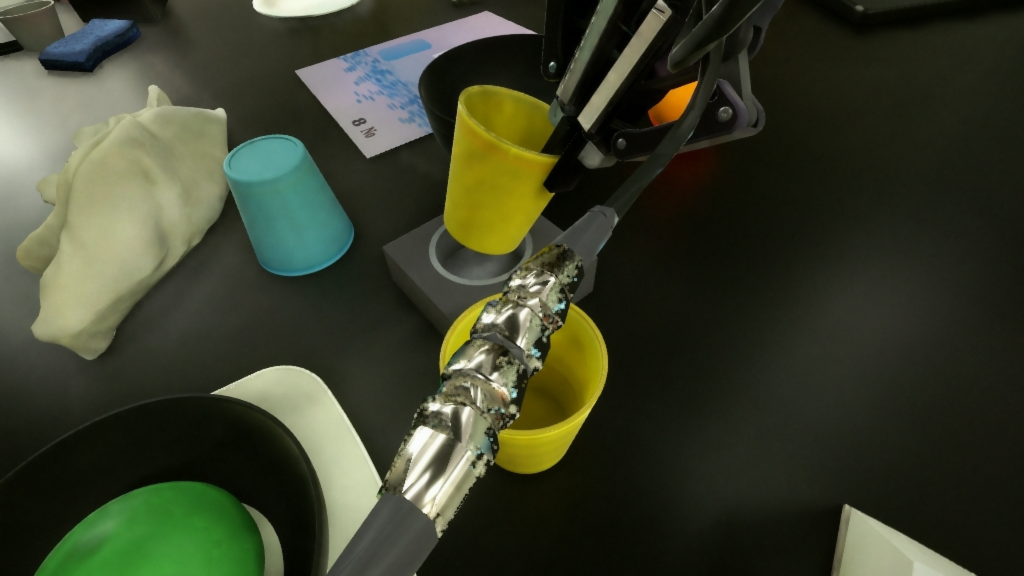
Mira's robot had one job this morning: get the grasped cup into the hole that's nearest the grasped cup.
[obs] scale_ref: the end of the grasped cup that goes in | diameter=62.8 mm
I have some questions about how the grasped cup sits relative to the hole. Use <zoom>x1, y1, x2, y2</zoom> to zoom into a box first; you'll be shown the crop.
<zoom>350, 90, 580, 320</zoom>
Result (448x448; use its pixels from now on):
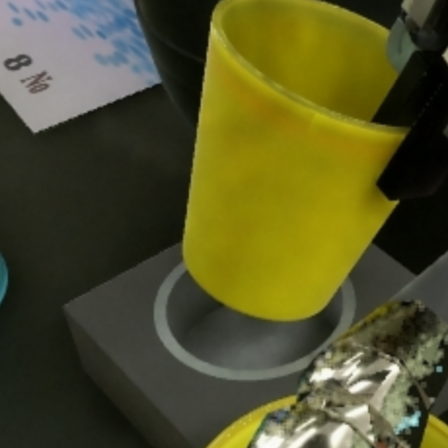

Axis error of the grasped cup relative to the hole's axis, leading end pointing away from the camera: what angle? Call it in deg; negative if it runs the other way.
-5

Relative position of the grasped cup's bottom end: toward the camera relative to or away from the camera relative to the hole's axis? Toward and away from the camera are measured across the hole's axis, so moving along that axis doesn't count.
Away

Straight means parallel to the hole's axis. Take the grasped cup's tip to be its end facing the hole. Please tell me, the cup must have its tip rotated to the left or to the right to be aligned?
To the right.

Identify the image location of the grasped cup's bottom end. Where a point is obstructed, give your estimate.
(257,270)

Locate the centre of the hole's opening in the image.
(254,303)

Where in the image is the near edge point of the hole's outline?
(262,369)

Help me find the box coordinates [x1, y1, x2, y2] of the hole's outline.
[166, 243, 343, 370]

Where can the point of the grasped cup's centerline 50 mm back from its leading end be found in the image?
(304,150)

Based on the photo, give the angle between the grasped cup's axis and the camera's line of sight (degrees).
55°

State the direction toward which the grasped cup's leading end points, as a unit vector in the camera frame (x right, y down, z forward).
[-0.34, 0.69, 0.64]

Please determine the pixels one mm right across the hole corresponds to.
2.8

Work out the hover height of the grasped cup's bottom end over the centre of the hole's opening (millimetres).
11 mm

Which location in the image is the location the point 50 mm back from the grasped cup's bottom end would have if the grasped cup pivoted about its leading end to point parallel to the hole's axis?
(244,153)

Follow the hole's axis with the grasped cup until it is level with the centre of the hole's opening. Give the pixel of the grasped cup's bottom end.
(259,292)
